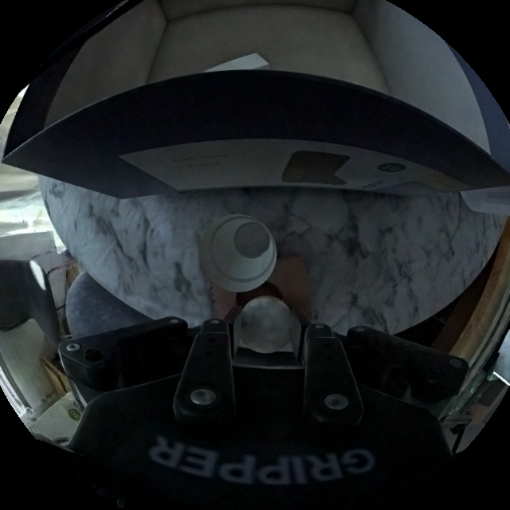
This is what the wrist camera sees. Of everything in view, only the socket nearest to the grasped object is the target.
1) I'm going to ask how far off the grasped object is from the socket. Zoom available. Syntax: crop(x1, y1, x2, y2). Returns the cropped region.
crop(210, 250, 330, 370)
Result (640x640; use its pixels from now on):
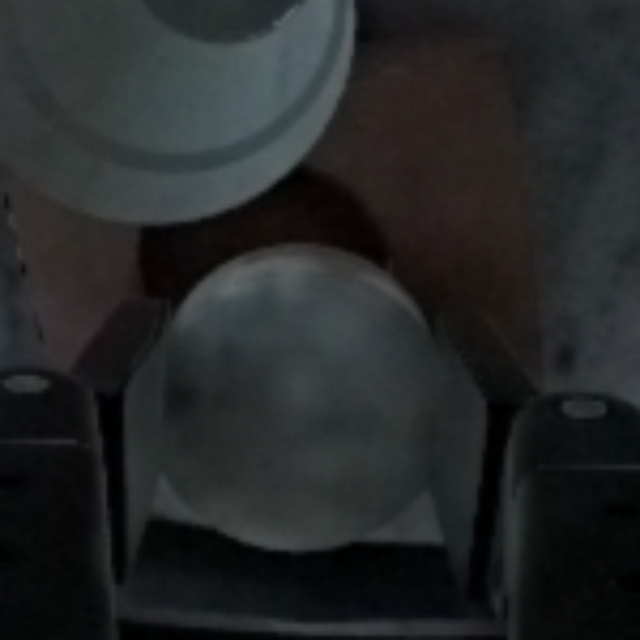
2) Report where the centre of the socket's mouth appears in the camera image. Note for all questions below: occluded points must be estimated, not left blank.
(258, 284)
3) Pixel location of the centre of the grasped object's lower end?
(298, 376)
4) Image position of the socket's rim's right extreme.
(391, 292)
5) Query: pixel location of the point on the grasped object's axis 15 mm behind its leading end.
(297, 417)
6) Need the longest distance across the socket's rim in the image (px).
265 px
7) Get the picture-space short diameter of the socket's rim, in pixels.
241 px
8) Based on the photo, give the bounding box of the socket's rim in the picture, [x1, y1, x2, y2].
[127, 158, 391, 399]
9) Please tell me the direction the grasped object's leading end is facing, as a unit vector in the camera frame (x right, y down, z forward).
[0.06, 0.00, 1.00]
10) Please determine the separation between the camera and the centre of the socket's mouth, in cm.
15.0 cm
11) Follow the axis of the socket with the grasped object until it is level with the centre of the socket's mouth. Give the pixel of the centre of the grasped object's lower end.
(299, 340)
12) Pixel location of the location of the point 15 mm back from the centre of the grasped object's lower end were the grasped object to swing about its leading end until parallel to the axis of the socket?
(296, 433)
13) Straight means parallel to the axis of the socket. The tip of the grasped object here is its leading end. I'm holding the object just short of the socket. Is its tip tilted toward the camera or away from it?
Away from the camera.
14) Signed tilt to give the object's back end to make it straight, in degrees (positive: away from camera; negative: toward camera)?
+8°
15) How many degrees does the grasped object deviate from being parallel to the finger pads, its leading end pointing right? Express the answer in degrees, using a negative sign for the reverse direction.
+1
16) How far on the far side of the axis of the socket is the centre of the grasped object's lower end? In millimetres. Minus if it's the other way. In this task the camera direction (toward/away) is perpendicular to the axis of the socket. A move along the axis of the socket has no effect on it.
+8.3
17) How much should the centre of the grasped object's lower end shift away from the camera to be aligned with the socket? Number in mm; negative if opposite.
-8.3
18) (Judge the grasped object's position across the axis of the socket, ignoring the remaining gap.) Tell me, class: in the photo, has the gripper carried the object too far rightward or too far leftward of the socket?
It has carried it too far rightward.
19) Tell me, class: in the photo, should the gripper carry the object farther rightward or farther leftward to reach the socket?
It should carry it farther leftward.
